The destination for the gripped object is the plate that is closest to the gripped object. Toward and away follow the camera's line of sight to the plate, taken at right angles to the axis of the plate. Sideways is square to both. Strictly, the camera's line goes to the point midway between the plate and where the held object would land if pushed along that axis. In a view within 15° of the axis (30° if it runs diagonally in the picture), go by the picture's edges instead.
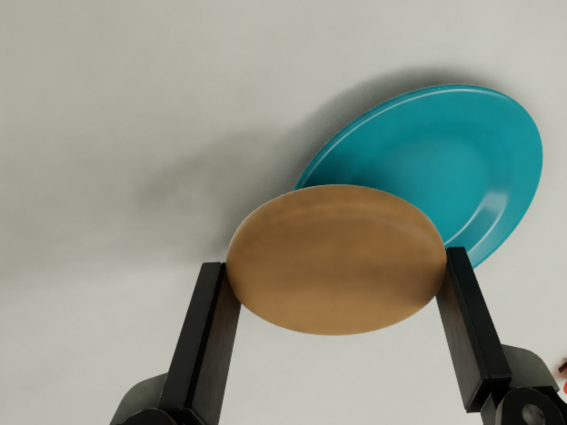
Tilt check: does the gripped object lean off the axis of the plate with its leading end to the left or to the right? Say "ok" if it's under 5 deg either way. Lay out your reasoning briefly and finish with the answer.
Leading end at (337, 258)
10 mm back along its center line: (337, 285)
If it were straight, that would be at (346, 283)
The difference has a component of 8.7 px to the left
At about 3.37 px/mm, that's 8.7 / 3.37 = 2.6 mm
Its tail end leans asin(2.6 / 10) = 15° that way, so its leading end points to the right
Final answer: Right
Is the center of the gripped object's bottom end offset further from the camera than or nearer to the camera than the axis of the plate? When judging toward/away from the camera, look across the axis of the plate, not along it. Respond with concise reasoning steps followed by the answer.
Leading end at (337, 258), plate at (422, 219)
Gap along the axis ≈ 9.8 mm
Pushed straight in, it lands at (329, 237)
Its miss has a component of 27.3 px nearer to the camera
Scale that way ≈ 1.9 px/mm
Offset = 27.3 / 1.9 = 14.4 mm
Final answer: Nearer
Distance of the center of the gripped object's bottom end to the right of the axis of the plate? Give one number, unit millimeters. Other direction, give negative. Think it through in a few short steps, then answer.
Leading end at (337, 258), plate at (422, 219)
Gap along the axis ≈ 9.8 mm
Pushed straight in, it lands at (329, 237)
Its miss has a component of 90.4 px to the left
Scale that way ≈ 2.83 px/mm
Offset = 90.4 / 2.83 = 31.9 mm
Final answer: -31.9
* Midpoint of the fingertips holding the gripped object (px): (337, 262)
